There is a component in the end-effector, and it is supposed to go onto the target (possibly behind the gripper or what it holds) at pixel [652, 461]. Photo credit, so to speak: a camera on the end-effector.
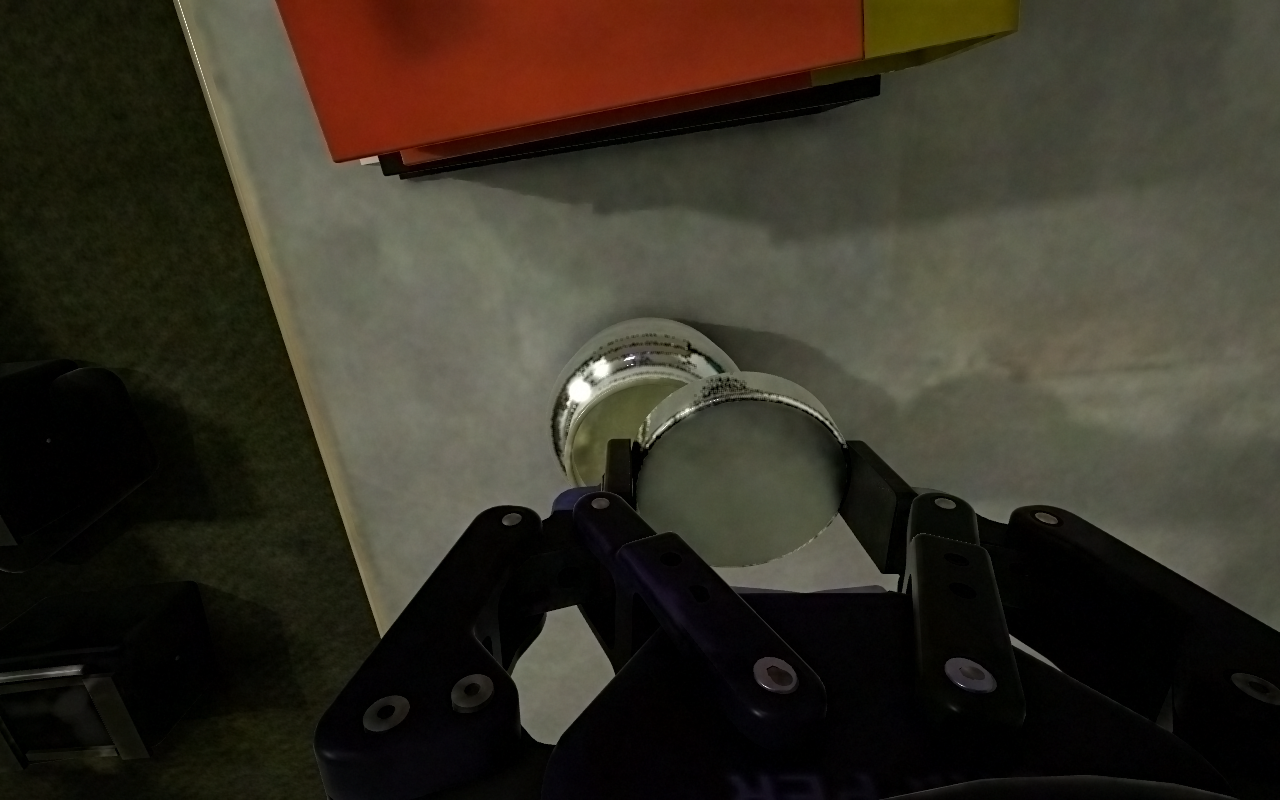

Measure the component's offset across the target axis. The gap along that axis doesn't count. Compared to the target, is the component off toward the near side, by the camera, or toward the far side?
Toward the near side, 4.9 mm.
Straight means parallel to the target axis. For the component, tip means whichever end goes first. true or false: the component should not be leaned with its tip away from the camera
false
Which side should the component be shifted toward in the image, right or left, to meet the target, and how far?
Left, 25.4 mm
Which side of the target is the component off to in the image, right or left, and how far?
Right, 25.4 mm
